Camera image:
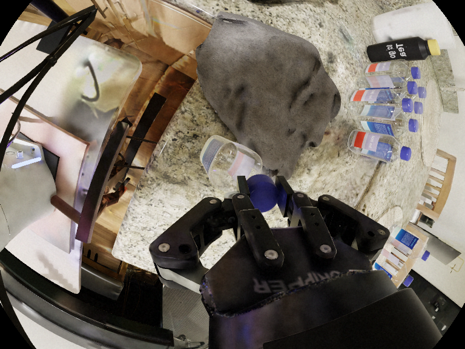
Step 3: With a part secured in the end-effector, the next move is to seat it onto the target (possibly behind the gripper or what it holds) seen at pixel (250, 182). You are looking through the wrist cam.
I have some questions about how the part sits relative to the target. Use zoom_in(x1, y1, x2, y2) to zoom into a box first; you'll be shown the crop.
zoom_in(200, 130, 300, 230)
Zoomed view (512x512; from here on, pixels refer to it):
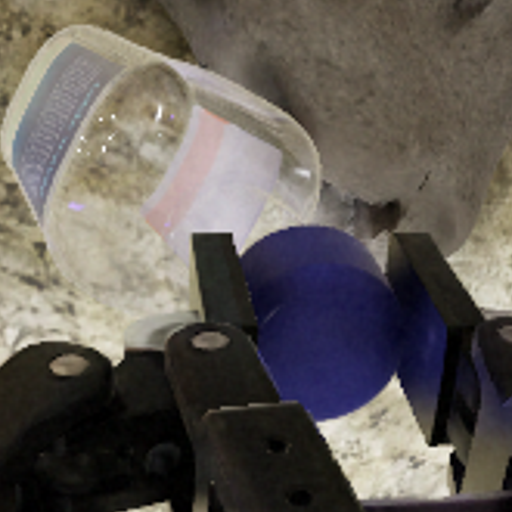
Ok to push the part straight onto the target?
No. Tilt the part's rear end 12° right and 5° toward the top of the picture, pivoting on its leading end. Move the part 4 mm left and 3 mm toward the top of the picture. Then slide it straight on.
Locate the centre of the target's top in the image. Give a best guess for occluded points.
(258, 266)
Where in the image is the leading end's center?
(302, 302)
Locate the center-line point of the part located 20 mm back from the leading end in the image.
(323, 356)
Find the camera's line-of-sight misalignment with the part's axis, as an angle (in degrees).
29°
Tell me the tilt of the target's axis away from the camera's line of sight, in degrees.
28°
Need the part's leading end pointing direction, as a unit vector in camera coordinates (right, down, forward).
[-0.05, -0.38, 0.92]
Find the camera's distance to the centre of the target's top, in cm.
18.3 cm
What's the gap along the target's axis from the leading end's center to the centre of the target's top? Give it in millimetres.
14 mm
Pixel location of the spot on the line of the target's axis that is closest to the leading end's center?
(284, 290)
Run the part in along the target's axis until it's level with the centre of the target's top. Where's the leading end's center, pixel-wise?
(275, 277)
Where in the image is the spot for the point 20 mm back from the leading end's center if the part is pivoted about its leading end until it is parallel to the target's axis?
(349, 344)
